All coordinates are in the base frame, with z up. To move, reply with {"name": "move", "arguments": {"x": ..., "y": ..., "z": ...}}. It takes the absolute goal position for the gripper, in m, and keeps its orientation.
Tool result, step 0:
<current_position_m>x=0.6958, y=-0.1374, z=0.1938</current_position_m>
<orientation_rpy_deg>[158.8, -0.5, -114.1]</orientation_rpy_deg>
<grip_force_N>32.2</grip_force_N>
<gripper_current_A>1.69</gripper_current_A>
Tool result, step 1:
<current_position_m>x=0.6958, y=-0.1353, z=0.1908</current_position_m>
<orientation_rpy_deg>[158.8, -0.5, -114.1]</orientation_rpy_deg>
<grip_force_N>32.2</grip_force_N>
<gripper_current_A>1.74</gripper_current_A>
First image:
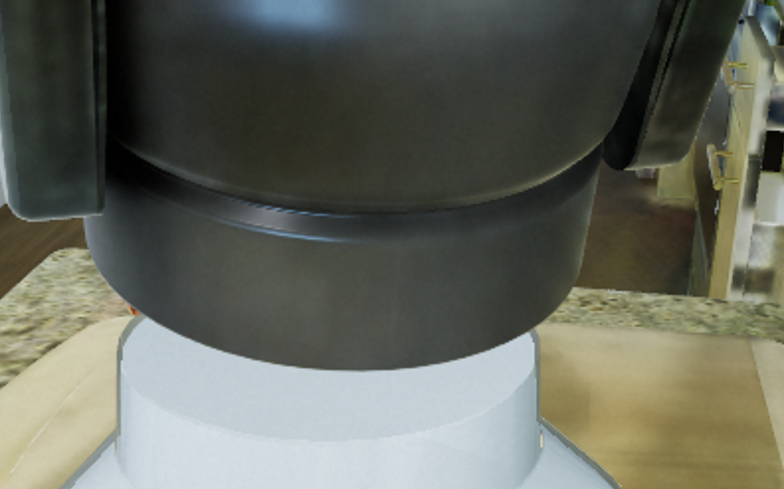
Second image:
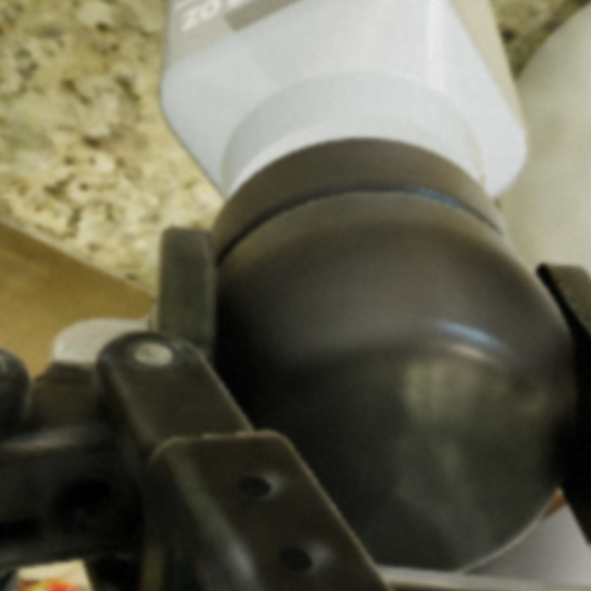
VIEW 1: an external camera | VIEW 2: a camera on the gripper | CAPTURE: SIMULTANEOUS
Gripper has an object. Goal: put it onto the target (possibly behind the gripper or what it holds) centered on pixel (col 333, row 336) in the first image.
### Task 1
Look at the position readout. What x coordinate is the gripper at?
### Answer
0.6958 m
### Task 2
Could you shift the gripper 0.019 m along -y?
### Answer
{"name": "move", "arguments": {"x": 0.6958, "y": -0.1543, "z": 0.1908}}
